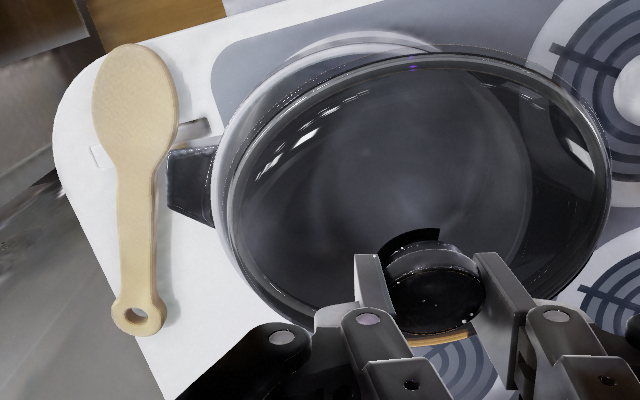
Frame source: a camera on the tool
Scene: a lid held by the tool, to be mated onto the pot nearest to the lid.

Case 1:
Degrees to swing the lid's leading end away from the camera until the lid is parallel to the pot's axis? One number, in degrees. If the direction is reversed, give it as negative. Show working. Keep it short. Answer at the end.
If it were straight, the lid would be seen about 26° from end-on
It's seen about 45° from end-on
Its back end leans 45 - 26 = 19° away from the camera, so its leading end points towards the camera
So: 19
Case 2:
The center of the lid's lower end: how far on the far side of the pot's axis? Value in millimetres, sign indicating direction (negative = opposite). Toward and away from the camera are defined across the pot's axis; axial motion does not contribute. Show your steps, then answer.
Leading end at (412, 214), pot at (368, 207)
Gap along the axis ≈ 36.4 mm
Pushed straight on, it lands at (404, 172)
Its miss has a component of 30.5 px towards the camera
Scale that way ≈ 2.4 px/mm
Offset = 30.5 / 2.4 = 12.7 mm
So: -12.7
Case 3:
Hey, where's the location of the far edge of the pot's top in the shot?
(386, 338)
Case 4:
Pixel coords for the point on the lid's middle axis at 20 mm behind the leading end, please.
(422, 261)
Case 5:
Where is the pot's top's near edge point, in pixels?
(346, 45)
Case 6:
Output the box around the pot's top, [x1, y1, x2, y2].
[209, 44, 533, 338]
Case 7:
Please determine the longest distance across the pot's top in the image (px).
325
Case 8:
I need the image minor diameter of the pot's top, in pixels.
294
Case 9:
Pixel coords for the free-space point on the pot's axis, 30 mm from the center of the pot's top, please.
(370, 244)
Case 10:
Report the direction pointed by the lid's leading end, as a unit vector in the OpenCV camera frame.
[-0.03, -0.68, 0.74]
